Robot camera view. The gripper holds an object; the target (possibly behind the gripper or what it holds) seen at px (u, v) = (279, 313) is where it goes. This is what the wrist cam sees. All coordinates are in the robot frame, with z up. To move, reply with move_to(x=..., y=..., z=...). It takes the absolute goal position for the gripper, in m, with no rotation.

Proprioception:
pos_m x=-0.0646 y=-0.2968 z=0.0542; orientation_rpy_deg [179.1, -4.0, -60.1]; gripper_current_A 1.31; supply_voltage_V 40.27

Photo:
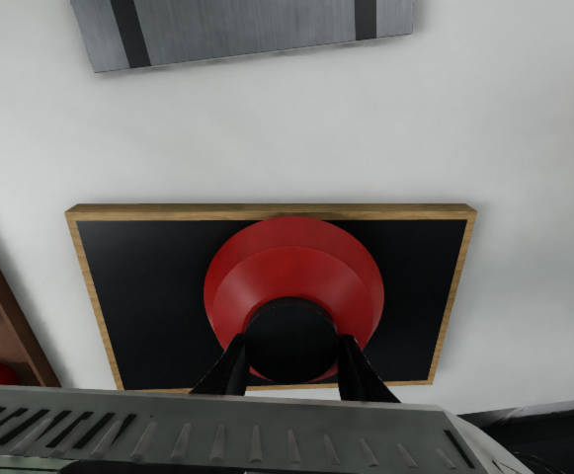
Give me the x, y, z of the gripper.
x=-0.0646 y=-0.2968 z=0.0542

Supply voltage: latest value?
40.27 V

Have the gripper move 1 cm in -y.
move_to(x=-0.0646, y=-0.3068, z=0.0542)
